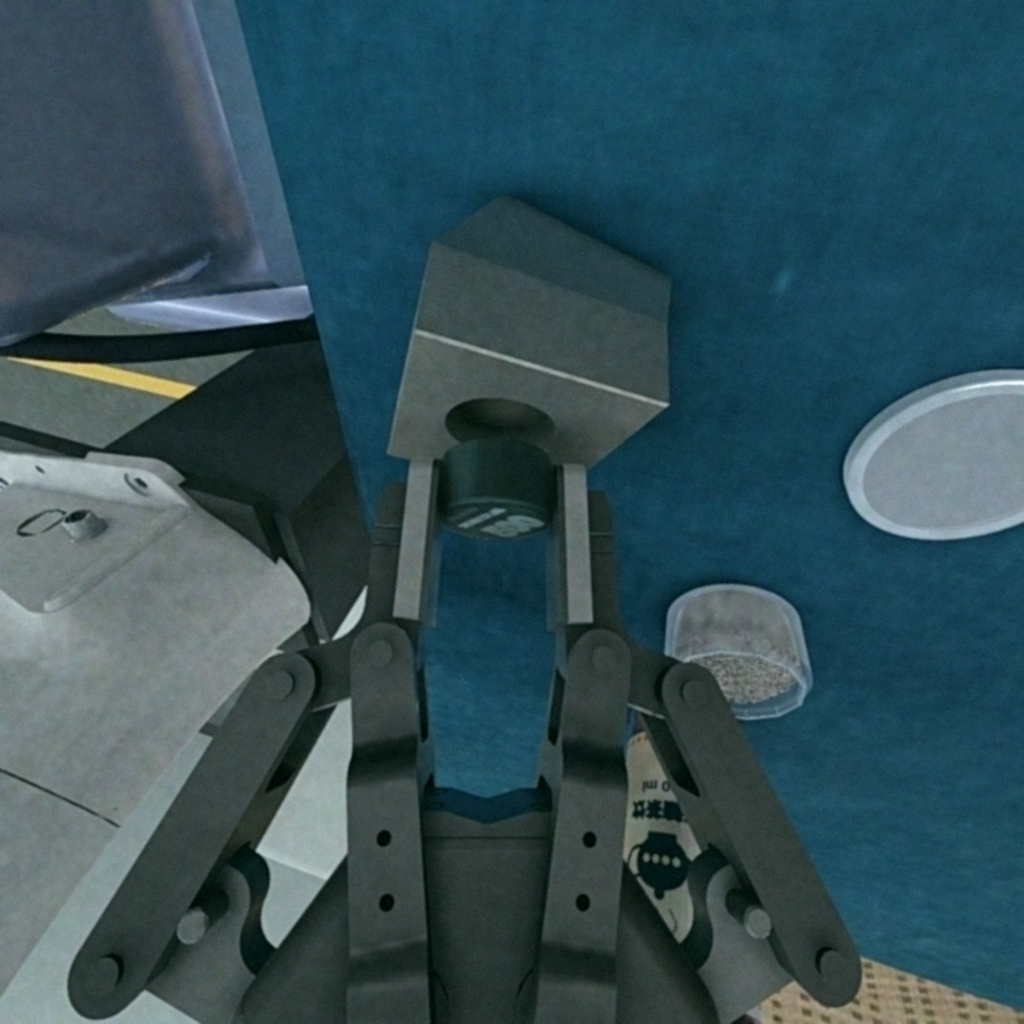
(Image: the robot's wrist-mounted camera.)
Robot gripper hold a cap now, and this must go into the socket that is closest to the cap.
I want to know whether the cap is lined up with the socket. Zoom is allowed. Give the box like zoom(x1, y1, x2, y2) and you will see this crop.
zoom(370, 350, 580, 560)
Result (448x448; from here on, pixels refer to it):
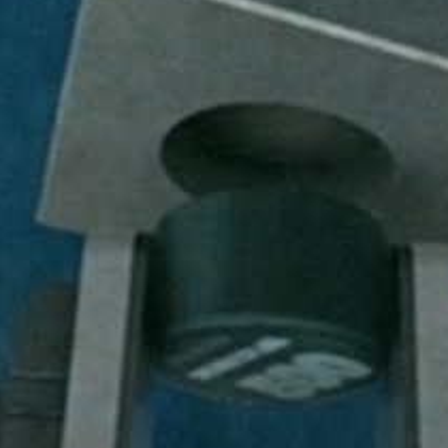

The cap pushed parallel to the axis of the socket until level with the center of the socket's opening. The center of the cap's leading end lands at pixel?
(280, 170)

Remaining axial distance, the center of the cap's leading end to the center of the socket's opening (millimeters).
9.9 mm

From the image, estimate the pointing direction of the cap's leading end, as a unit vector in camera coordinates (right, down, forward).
[0.02, -0.94, 0.34]

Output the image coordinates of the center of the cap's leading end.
(272, 244)

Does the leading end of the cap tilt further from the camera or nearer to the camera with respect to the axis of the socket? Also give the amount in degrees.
0 degrees

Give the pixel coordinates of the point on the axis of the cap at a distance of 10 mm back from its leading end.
(269, 323)

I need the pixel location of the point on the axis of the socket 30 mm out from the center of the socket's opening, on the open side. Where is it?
(252, 406)

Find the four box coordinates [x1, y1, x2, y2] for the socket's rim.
[160, 102, 398, 225]

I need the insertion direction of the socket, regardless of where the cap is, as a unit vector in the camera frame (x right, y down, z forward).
[0.09, -0.94, 0.34]

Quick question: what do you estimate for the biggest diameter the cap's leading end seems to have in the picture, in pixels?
238

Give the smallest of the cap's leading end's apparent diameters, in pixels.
105

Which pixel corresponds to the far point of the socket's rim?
(273, 223)

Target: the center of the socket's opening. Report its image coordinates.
(278, 170)

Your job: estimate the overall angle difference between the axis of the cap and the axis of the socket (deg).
4
